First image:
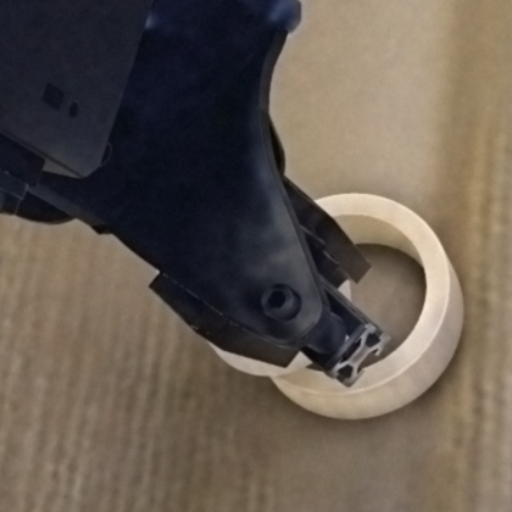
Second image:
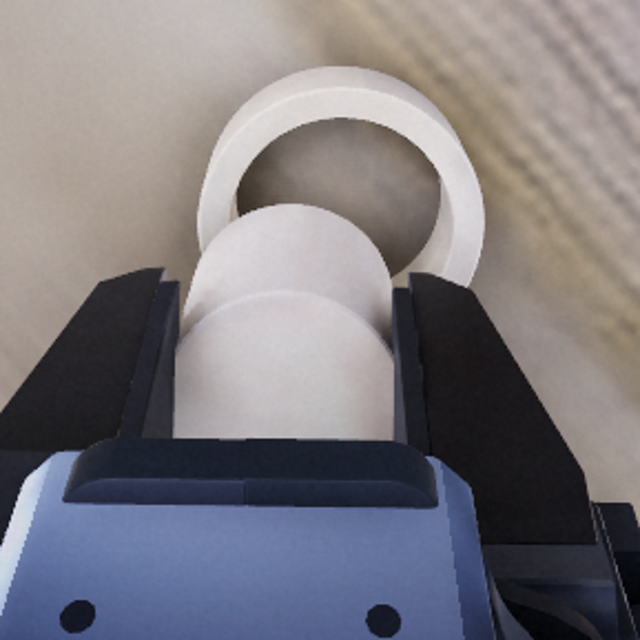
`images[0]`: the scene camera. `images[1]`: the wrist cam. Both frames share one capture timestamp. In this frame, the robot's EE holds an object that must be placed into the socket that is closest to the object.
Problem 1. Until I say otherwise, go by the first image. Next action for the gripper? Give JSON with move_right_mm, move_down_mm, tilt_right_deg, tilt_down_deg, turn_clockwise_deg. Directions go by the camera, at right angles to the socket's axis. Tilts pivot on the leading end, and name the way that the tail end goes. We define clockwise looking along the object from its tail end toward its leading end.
{"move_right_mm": 12.5, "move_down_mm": -2.3, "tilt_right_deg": 1, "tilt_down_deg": 1, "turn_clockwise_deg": 0}
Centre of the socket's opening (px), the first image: (342, 291)
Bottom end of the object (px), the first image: (277, 305)
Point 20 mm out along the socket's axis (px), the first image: (316, 250)
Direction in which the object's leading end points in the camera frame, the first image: [0.21, 0.42, 0.88]
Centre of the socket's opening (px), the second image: (341, 227)
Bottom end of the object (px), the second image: (292, 300)
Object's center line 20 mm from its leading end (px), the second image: (286, 365)
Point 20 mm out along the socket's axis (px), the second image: (346, 284)
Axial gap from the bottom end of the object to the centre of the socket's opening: 1 mm
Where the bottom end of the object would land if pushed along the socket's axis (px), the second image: (292, 296)
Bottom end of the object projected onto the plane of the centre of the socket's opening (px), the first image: (278, 307)
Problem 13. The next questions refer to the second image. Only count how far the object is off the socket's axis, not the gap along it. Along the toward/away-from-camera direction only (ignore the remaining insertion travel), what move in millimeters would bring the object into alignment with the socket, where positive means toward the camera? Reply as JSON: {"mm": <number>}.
{"mm": 10}
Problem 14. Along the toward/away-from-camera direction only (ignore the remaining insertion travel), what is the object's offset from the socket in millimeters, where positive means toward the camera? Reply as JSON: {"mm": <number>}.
{"mm": -10}
